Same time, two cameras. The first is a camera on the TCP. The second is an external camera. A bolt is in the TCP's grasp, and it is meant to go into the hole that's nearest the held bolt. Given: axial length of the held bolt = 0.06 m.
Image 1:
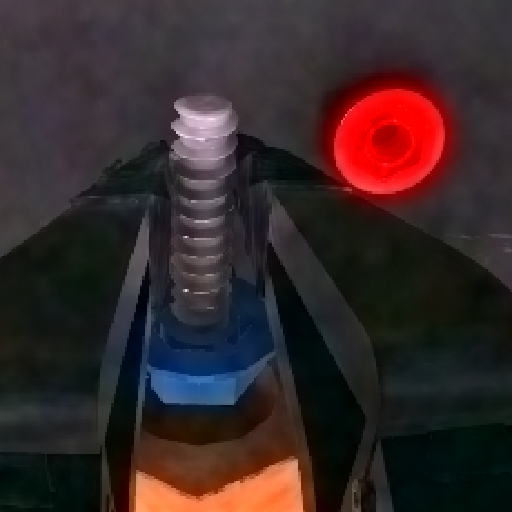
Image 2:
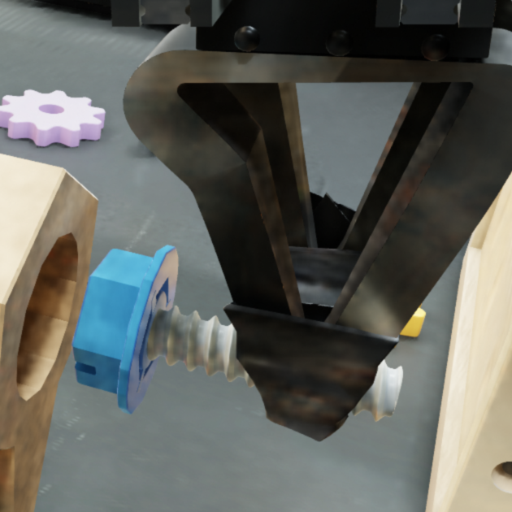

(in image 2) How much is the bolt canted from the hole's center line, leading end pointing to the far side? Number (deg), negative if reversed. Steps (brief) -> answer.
If it were straight, the bolt would be seen about 78° from end-on
It's seen about 77° from end-on
Its tail end leans 78 - 77 = 1° to the near side, so its leading end points to the far side
Final answer: 1
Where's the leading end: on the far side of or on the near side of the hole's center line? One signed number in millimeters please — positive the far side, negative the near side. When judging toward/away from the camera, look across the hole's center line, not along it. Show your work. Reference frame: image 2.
Image 2: leading end at [92, 314], hole at [48, 316]
Image 1: leading end at [199, 366], hole at [199, 387]
Let g be the gap along the axis, d the offset away from image 2's camera, and s the offset downward in image 2
s ≈ -2.6 mm
In image 2 it looks 8.4 mm out along the axis: 0.97 g + 0.25 d = 8.4
In image 1 it looks 0.0 mm across the axis (right is positive): -0.87 d + 0.5 s = 0.0
Solving: g = 9.0 mm, d = -1.5 mm
Final answer: -1.5
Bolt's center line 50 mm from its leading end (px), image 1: [204, 155]
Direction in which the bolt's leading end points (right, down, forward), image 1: [-0.01, 0.86, 0.51]
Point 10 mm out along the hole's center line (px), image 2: [95, 328]
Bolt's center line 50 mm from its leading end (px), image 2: [342, 380]
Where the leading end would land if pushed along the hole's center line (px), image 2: [50, 303]
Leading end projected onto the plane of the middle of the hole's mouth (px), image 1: [198, 396]
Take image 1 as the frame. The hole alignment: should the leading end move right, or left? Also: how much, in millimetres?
0.0 mm
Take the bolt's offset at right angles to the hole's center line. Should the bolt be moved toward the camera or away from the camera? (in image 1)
away from the camera
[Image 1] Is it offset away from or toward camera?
Toward
